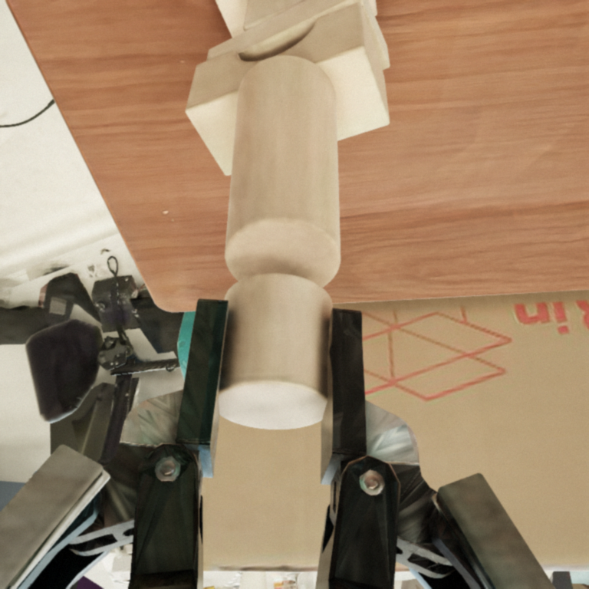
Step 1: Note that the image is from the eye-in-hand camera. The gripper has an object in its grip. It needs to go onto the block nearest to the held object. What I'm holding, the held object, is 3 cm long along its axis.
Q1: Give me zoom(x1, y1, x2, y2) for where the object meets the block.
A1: zoom(120, 180, 390, 450)
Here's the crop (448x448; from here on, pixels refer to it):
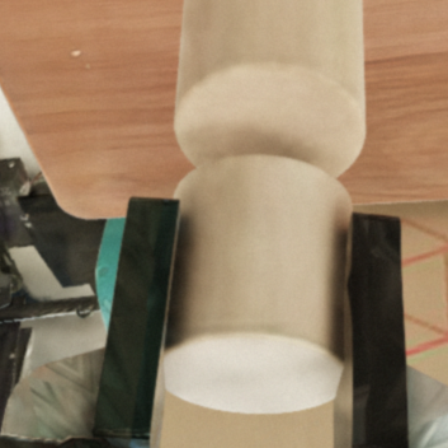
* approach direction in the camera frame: [0.03, -0.77, 0.63]
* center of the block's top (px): (269, 134)
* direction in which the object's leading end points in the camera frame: [0.04, -0.83, 0.56]
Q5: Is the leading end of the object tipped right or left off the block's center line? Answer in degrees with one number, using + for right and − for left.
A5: 0
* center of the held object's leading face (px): (263, 204)
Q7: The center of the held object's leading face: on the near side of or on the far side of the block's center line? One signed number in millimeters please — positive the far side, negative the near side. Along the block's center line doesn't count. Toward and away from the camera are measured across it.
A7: 6.1
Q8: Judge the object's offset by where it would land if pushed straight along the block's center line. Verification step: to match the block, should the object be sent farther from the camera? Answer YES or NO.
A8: NO
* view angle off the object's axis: 57°
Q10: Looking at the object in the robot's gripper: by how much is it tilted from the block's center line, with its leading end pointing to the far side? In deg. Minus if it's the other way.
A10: -5
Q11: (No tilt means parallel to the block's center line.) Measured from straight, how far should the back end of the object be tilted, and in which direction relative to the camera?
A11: 5°, toward the camera
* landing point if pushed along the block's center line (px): (265, 159)
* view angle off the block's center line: 48°
